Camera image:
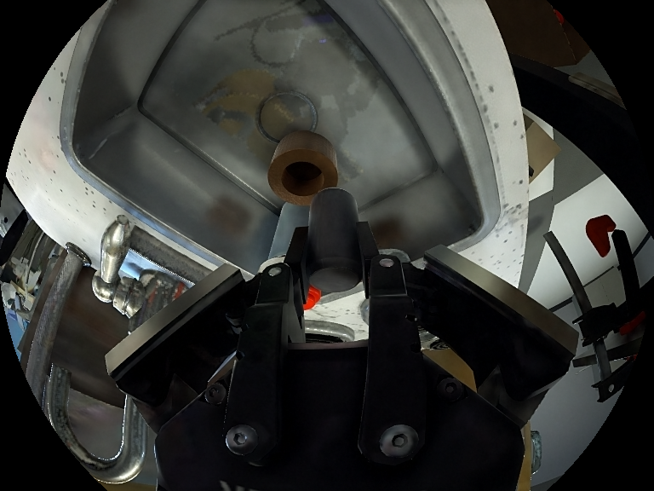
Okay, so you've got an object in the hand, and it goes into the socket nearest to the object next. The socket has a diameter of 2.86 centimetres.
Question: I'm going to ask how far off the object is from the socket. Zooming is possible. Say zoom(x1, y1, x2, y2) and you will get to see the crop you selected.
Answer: zoom(230, 100, 420, 290)
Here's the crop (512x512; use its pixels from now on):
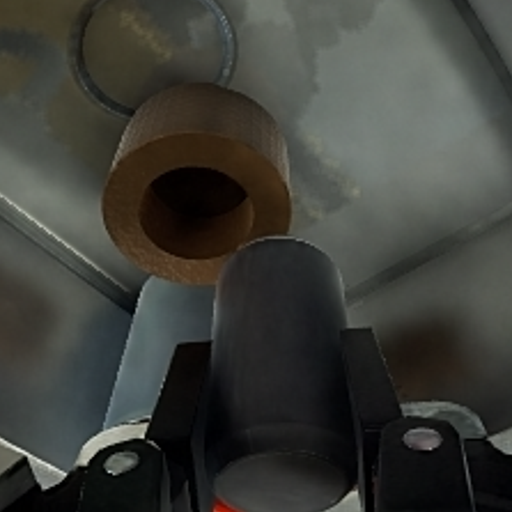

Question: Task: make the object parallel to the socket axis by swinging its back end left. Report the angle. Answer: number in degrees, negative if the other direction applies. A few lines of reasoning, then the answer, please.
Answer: Leading end at [279, 277]
50 mm back along its center line: [281, 466]
If it were straight, that would be at [286, 470]
The difference has a component of 5.5 px left
At about 5.81 px/mm, that's 5.5 / 5.81 = 0.9 mm
Its back end leans asin(0.9 / 50) = 1° that way, so its leading end points right
=> -1

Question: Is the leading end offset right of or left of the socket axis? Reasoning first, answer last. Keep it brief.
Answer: Leading end at [279, 277], socket at [195, 215]
Gap along the axis ≈ 20.2 mm
Pushed straight in, it lands at [277, 225]
Its miss has a component of 81.9 px right
Scale that way ≈ 4.05 px/mm
Offset = 81.9 / 4.05 = 20.2 mm
=> Right

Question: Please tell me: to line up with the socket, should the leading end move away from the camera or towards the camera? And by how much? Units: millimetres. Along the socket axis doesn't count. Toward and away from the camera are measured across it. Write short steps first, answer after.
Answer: Leading end at [279, 277], socket at [195, 215]
Gap along the axis ≈ 20.2 mm
Pushed straight in, it lands at [277, 225]
Its miss has a component of 6.2 px away from the camera
Scale that way ≈ 3.25 px/mm
Offset = 6.2 / 3.25 = 1.9 mm
=> Towards, 1.9 mm

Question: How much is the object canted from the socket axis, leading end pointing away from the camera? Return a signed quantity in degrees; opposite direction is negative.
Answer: +1

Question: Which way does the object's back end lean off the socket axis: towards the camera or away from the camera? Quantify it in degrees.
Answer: Towards, 1°

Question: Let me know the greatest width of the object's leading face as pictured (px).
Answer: 110 px

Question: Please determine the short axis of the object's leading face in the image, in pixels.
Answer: 85 px

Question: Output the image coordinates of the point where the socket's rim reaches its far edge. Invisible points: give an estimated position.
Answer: [196, 260]

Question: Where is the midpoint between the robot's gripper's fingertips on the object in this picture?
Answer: [280, 369]

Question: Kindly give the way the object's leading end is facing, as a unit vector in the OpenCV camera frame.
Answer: [0.01, -0.77, 0.64]
